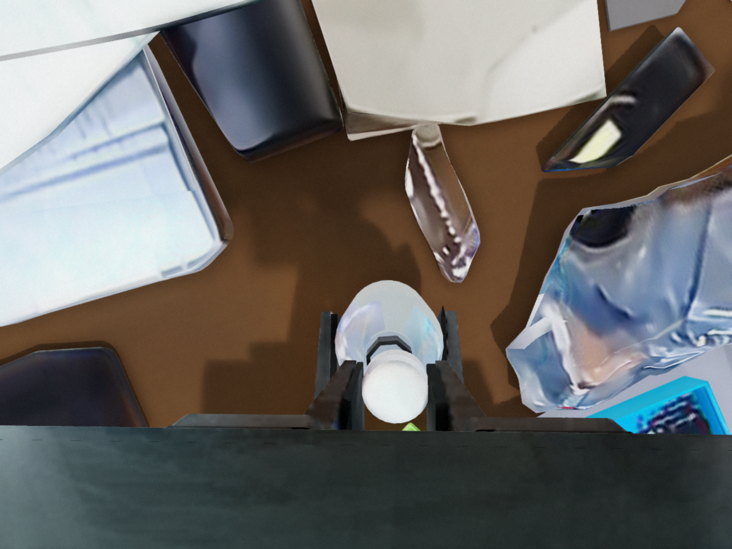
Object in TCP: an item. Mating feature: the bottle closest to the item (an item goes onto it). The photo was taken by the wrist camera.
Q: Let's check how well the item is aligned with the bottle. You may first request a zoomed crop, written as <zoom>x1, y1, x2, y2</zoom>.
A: <zoom>330, 310, 490, 470</zoom>
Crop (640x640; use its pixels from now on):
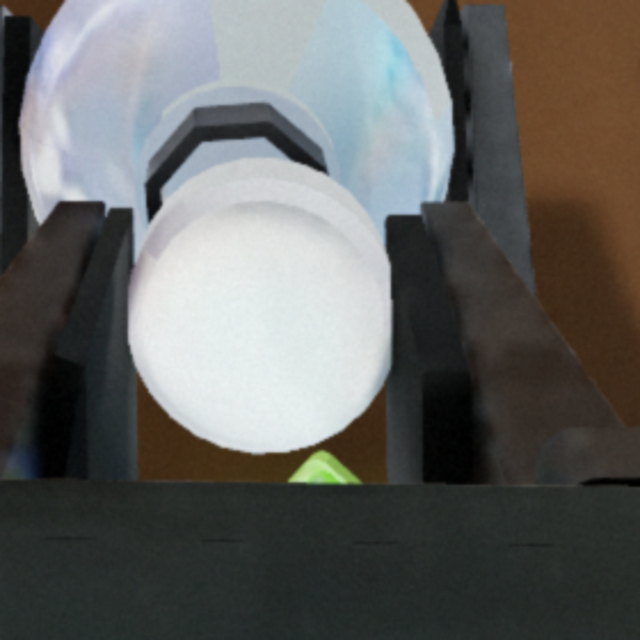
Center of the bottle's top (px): (238, 213)
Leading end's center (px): (262, 285)
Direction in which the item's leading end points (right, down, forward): [0.07, 0.01, 1.00]
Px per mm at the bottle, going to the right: 11.5
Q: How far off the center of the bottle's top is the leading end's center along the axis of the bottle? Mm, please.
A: Unclear from nearly end-on: probably 0 to 8 mm. A look from the side would help.
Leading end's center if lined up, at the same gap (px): (239, 221)
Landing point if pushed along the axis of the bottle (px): (261, 277)
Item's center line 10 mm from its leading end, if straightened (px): (264, 319)
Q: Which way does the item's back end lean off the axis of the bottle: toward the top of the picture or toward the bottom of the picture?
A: Up
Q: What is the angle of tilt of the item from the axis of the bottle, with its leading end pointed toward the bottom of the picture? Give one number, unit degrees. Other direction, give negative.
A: +3
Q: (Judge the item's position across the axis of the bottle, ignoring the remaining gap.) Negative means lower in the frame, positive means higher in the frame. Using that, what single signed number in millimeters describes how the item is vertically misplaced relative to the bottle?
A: -6 mm
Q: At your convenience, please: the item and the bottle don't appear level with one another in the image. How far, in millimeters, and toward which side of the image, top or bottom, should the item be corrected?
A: Toward the top, 6 mm
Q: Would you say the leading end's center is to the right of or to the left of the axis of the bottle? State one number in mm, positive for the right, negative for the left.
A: +2
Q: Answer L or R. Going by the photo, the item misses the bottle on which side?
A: R
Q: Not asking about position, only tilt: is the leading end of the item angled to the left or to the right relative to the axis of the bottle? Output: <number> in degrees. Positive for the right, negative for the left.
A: +1
